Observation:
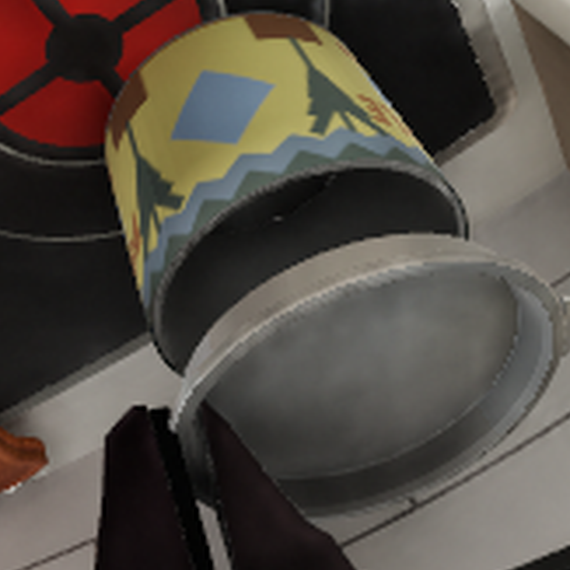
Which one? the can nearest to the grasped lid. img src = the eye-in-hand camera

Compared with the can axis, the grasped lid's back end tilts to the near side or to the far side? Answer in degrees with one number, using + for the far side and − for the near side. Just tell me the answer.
-5
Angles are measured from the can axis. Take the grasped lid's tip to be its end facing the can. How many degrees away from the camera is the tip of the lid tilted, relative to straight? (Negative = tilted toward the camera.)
5°
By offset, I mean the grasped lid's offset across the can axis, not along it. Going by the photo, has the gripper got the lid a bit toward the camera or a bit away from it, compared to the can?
A bit toward the camera, 7 mm.
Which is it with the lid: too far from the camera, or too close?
Too close to the camera, 7 mm.
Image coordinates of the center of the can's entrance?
(317, 293)
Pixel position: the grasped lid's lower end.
(359, 370)
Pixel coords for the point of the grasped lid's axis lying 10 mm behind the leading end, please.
(380, 417)
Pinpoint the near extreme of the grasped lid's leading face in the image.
(305, 258)
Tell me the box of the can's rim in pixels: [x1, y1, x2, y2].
[162, 168, 457, 389]
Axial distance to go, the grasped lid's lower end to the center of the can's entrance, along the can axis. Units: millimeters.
23 mm
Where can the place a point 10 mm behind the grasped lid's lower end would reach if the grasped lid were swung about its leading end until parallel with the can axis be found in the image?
(383, 418)
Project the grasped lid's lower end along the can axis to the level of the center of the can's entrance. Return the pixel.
(310, 271)
